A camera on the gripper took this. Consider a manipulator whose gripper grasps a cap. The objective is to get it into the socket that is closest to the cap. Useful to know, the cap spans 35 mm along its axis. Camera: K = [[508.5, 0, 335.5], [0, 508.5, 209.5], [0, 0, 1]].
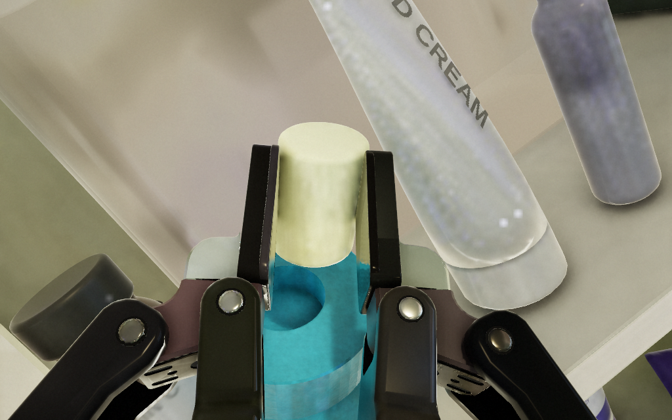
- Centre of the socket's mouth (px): (284, 296)
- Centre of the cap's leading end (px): (312, 243)
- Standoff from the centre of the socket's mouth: 26.8 mm
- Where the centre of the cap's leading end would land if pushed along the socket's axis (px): (312, 298)
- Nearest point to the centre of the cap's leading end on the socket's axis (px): (281, 241)
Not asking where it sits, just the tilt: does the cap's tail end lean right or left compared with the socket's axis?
Right
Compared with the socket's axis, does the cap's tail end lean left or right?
Right
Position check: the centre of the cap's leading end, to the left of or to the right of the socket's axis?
Right
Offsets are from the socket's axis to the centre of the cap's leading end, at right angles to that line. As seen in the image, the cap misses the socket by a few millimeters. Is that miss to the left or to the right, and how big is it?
To the right, 9.3 mm
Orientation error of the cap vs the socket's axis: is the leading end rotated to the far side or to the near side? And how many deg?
Near side, 10.3°
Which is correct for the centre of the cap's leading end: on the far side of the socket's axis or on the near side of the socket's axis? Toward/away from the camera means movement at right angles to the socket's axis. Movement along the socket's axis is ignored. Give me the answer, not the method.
Near side
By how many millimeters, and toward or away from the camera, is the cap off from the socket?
1.4 mm toward the camera.
